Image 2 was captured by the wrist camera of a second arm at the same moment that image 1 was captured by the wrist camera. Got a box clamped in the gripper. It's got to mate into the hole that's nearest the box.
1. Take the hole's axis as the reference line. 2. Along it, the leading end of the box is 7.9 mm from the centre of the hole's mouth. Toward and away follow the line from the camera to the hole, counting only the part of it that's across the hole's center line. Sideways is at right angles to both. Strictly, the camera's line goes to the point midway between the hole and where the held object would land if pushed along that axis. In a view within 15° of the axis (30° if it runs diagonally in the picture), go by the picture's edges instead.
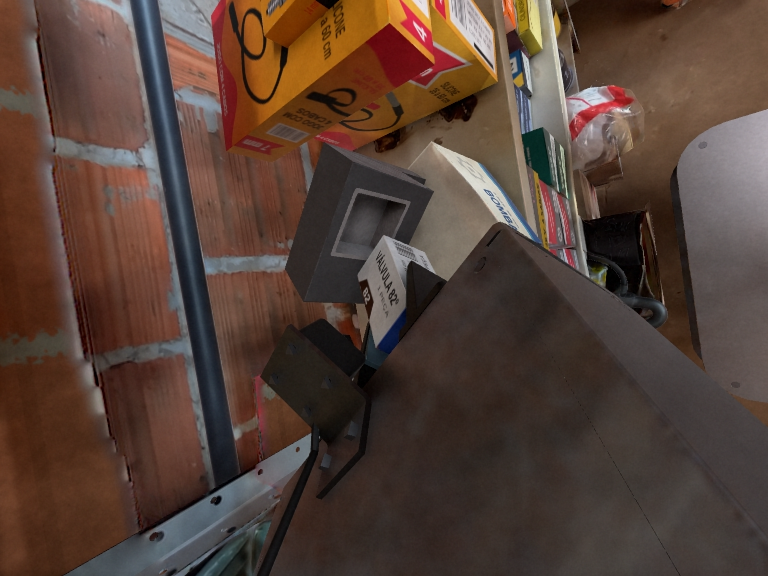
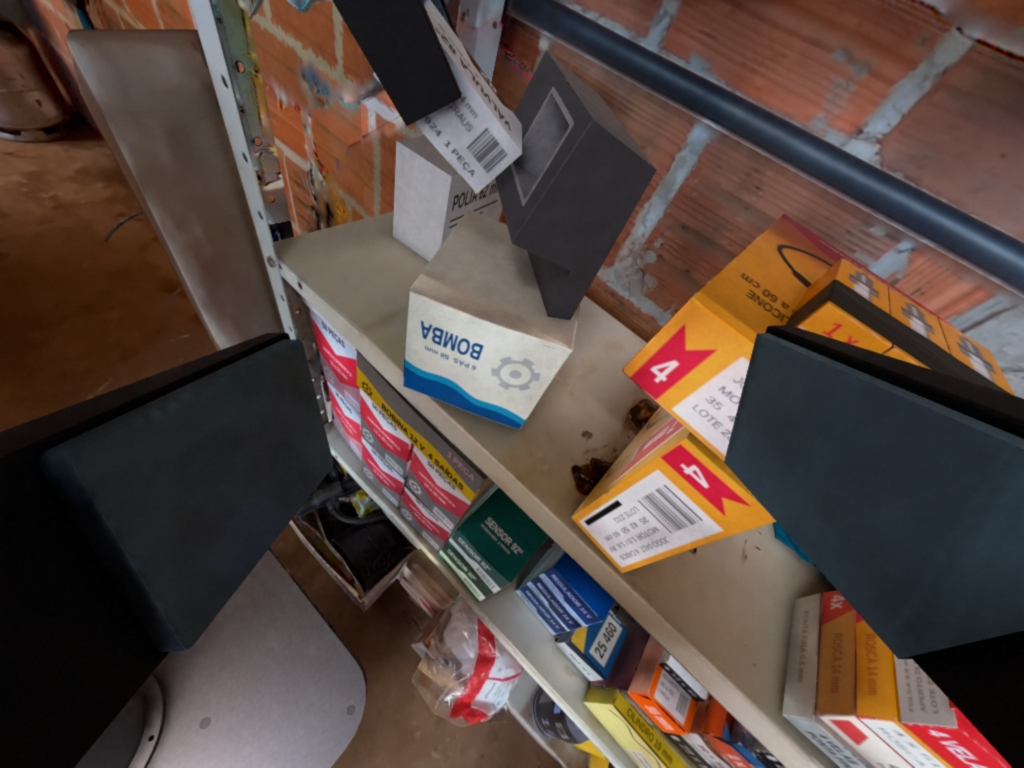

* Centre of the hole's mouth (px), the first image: (371, 228)
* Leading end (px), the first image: (390, 263)
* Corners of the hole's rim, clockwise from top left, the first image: (358, 190), (406, 204), (382, 259), (334, 252)
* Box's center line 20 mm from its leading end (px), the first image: (396, 280)
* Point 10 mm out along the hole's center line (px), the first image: (379, 234)
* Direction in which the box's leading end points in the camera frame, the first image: [-0.18, -0.59, 0.79]
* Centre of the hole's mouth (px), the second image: (538, 146)
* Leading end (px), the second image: (499, 159)
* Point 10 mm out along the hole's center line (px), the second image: (522, 136)
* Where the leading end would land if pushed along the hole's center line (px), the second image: (510, 166)
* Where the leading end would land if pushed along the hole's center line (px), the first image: (385, 258)

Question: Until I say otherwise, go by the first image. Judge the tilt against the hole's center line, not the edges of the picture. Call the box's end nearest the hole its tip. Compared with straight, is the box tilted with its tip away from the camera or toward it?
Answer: It's tilted with its tip away from the camera.

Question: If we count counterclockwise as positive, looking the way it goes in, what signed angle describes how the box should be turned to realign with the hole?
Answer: 6.3°

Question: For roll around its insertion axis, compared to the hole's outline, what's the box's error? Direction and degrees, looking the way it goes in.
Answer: Clockwise 6.3°

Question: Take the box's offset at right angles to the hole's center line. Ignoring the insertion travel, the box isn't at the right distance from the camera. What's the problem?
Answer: It's too far from the camera.

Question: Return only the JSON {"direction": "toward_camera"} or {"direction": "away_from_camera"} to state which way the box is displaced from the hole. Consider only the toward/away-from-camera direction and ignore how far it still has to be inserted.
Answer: {"direction": "away_from_camera"}

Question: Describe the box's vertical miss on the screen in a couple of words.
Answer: Too far down

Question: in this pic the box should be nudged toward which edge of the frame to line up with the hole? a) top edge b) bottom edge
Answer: a

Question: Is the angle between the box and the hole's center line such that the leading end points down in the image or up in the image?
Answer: Up

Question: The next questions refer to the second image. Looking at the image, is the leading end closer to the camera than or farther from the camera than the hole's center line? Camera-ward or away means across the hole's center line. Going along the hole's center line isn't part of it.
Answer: Farther

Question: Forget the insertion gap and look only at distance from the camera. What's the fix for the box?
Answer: Move it toward the camera.
